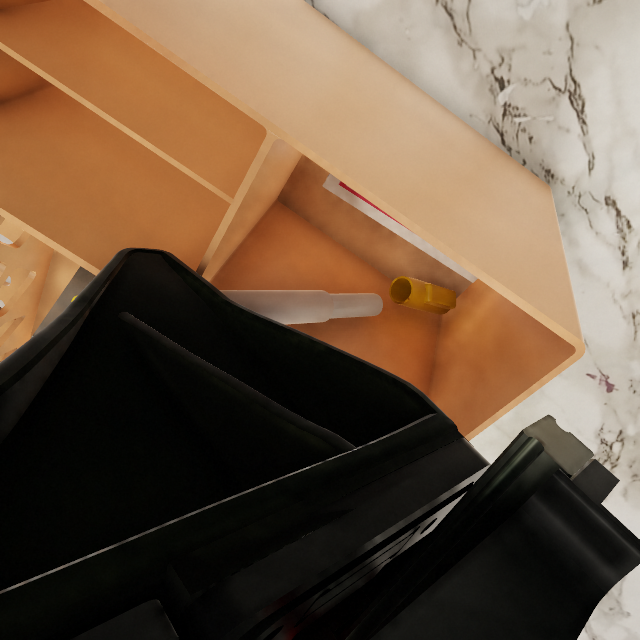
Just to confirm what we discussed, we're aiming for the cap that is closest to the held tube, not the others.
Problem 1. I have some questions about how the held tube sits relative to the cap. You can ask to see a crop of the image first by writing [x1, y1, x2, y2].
[310, 240, 460, 390]
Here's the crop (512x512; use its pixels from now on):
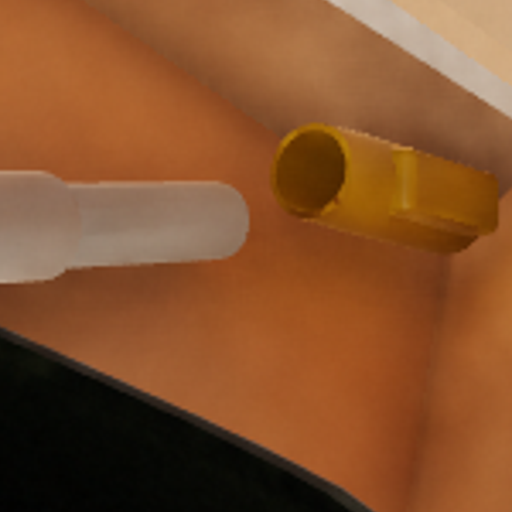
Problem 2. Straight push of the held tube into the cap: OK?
No. Tilt the held tube's rear end 9 degrees up in the image, pivoting on its leading end. Move the held tube 7.1 mm up in the image and 3.4 mm closer to the camera. Then guide it straight in.
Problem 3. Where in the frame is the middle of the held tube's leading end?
(217, 220)
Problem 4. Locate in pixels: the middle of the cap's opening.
(310, 170)
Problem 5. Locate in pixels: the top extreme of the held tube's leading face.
(224, 182)
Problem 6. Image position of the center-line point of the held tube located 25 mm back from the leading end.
(48, 225)
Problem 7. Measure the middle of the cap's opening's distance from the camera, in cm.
18.6 cm
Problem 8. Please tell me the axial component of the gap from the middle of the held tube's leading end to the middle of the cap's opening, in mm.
8.4 mm
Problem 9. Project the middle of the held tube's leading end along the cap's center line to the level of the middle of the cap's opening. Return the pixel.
(265, 231)
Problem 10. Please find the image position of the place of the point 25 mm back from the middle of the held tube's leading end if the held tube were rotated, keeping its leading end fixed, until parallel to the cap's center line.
(53, 183)
